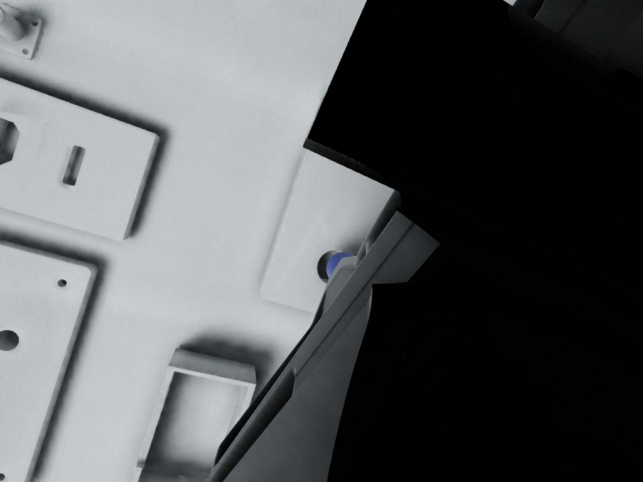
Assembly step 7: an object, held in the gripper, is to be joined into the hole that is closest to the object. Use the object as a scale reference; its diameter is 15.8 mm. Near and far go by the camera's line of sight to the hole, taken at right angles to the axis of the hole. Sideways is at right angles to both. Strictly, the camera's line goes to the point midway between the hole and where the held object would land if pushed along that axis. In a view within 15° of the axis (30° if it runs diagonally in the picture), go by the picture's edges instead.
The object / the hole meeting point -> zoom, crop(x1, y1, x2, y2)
crop(300, 220, 400, 320)
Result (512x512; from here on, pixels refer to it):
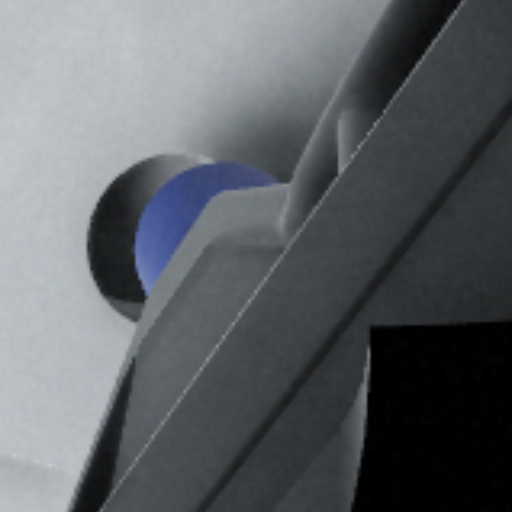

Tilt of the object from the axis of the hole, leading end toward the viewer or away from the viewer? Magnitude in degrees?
Away, 3°

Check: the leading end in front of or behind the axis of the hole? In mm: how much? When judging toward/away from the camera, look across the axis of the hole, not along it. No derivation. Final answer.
Behind, 0.5 mm

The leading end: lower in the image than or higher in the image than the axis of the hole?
Higher

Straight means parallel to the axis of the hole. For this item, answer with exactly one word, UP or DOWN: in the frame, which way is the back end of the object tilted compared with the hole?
DOWN

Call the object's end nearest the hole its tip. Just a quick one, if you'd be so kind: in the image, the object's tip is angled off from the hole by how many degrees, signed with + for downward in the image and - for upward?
-8°

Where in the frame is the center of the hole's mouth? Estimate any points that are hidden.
(175,242)

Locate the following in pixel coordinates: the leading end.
(220,245)

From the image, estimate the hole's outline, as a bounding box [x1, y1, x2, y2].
[88, 154, 259, 329]

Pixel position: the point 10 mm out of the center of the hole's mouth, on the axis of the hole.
(203,259)

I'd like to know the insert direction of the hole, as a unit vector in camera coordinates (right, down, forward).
[-0.22, -0.09, 0.97]

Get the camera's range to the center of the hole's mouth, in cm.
18.0 cm

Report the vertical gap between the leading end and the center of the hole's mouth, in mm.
10.6 mm

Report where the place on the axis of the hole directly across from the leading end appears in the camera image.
(205,261)
